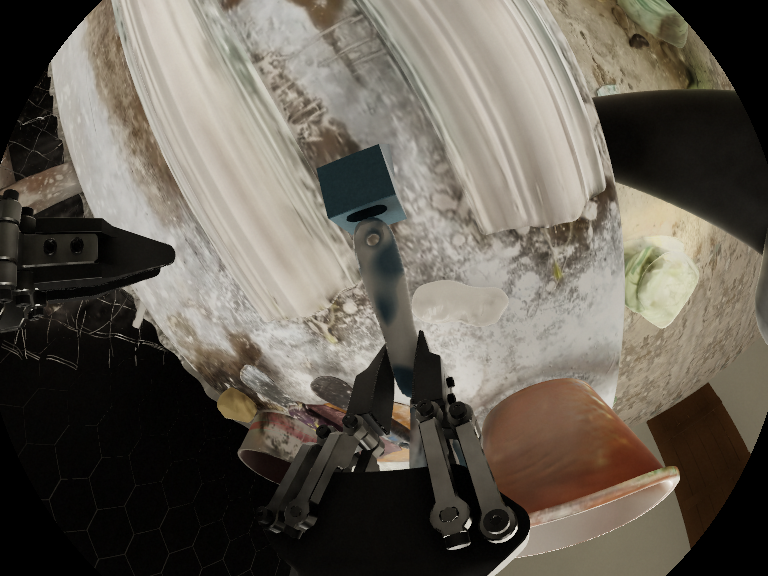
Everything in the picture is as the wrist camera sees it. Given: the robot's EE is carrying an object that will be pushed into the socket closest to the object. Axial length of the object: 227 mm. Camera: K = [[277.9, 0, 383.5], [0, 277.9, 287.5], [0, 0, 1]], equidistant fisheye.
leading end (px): (367, 219)
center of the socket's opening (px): (366, 213)
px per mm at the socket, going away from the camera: 0.6
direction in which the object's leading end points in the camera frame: [-0.28, -0.94, 0.18]
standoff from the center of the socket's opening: 3 mm
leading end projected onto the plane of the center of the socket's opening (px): (366, 215)
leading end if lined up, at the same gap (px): (368, 218)
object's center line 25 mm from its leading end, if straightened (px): (378, 257)

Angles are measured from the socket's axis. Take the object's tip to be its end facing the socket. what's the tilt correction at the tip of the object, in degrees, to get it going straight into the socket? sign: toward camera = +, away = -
+5°
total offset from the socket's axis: 2 mm
